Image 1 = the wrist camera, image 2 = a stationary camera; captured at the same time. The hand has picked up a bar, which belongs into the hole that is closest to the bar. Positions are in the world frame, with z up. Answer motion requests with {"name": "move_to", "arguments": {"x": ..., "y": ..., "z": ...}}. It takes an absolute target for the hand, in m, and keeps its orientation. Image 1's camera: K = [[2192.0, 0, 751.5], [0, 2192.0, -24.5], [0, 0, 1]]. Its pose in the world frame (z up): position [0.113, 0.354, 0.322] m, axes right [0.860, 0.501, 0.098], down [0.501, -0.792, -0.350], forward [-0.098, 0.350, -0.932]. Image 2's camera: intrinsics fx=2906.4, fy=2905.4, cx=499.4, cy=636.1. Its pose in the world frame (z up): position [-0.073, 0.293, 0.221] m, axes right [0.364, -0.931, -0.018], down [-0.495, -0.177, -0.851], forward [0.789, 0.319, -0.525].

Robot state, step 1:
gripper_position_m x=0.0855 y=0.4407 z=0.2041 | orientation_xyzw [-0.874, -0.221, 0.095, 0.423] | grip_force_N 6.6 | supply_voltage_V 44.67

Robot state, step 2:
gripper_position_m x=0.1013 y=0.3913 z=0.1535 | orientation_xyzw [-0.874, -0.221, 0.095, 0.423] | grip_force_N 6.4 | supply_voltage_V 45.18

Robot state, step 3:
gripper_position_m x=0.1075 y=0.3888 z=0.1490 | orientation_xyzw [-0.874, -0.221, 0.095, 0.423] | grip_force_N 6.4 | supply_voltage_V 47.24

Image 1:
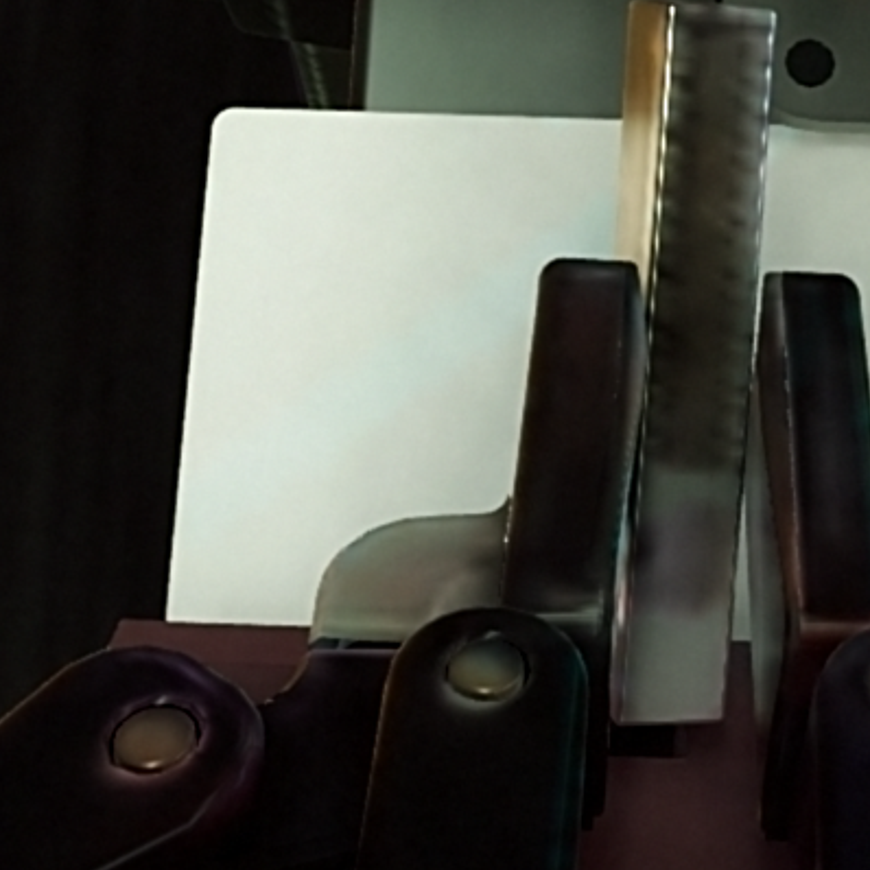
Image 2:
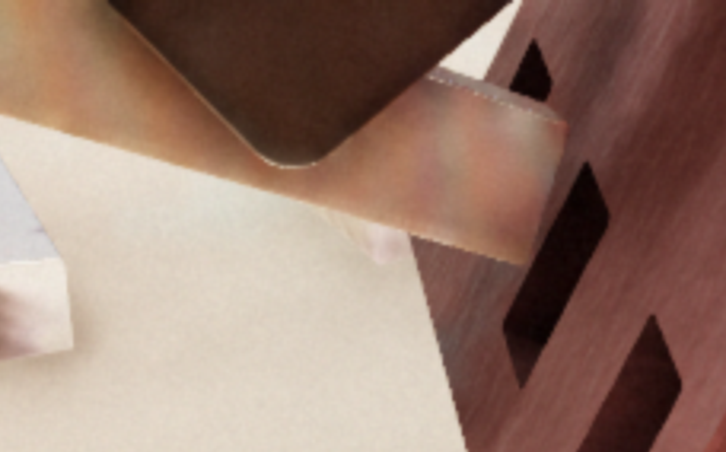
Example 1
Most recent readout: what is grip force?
6.4 N

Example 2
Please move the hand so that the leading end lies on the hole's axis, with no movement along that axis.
{"name": "move_to", "arguments": {"x": 0.1036, "y": 0.3892, "z": 0.1446}}
